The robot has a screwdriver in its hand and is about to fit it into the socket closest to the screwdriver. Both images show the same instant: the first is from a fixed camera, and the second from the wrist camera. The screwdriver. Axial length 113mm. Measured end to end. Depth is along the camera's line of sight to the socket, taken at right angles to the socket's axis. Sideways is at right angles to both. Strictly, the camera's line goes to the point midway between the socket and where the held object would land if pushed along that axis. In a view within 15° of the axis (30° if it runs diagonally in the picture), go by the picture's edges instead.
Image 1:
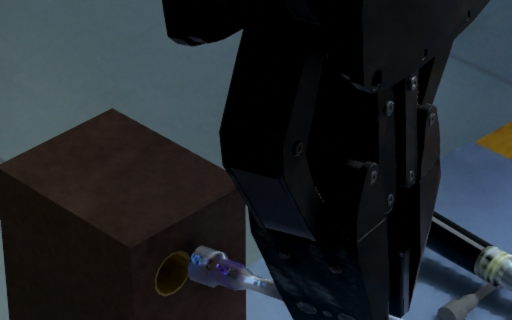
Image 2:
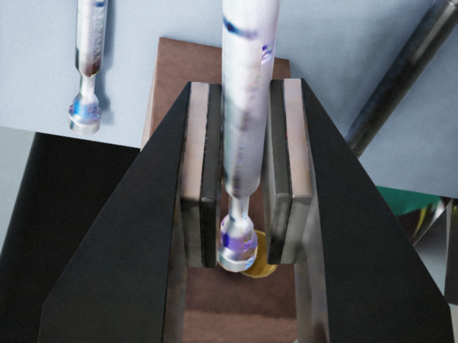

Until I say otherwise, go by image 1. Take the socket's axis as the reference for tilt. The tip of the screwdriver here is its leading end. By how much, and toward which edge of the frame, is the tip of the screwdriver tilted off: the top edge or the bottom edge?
11° toward the bottom edge
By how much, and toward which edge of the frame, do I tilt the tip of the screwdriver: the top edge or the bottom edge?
11° toward the top edge
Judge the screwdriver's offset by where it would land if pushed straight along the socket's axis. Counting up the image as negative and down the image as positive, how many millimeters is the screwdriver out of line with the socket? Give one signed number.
-6.2 mm
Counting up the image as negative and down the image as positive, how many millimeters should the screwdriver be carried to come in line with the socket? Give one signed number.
+6.2 mm
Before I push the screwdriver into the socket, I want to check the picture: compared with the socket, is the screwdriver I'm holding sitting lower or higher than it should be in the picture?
higher
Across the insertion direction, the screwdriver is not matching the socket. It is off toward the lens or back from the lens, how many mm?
Back from the lens, 2.0 mm.
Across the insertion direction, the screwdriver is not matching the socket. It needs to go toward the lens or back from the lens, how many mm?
Toward the lens, 2.0 mm.
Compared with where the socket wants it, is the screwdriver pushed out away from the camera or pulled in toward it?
Pushed out
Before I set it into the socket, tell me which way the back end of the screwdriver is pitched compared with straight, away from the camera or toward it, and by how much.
Away from the camera by 7°
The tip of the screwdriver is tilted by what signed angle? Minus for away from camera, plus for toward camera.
+7°
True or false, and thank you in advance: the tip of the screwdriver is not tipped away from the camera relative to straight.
True
